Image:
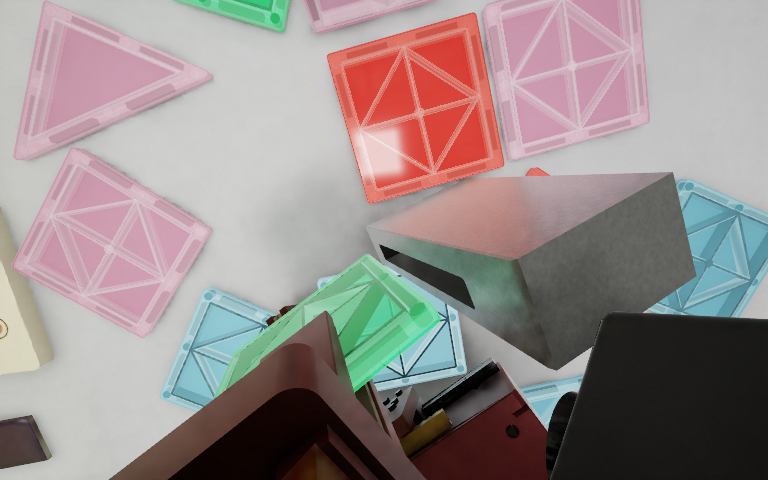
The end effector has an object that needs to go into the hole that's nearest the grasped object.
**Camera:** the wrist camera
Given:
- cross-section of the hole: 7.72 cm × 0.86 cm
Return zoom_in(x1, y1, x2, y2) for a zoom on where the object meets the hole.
zoom_in(210, 90, 510, 390)
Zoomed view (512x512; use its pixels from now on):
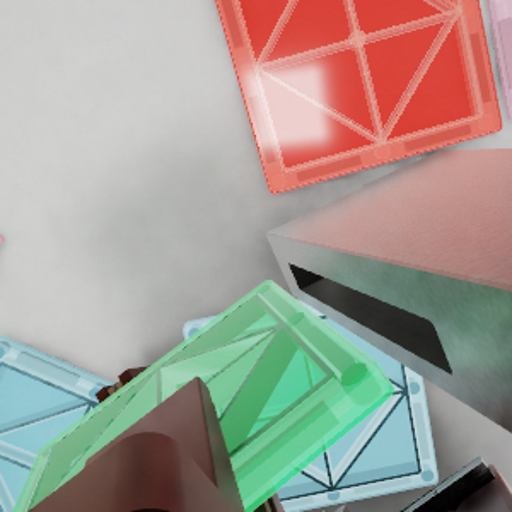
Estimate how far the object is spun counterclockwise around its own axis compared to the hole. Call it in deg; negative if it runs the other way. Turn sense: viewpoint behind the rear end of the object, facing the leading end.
-2
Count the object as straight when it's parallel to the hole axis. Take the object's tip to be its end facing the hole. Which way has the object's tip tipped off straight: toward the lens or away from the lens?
Toward the lens, by 4°.
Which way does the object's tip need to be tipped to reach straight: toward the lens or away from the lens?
Away from the lens, by 4°.
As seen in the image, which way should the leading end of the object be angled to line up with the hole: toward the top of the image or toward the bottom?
bottom
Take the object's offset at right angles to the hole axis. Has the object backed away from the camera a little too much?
Yes
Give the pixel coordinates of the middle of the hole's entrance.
(342, 299)
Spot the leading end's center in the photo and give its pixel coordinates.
(313, 316)
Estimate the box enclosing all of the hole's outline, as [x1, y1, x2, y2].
[287, 262, 454, 376]
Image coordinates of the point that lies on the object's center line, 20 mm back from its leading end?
(237, 375)
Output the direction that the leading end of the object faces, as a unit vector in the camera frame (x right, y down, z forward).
[0.79, -0.59, 0.14]
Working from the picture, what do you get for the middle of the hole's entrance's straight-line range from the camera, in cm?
10.6 cm
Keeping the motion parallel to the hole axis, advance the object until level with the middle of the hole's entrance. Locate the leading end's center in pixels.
(337, 304)
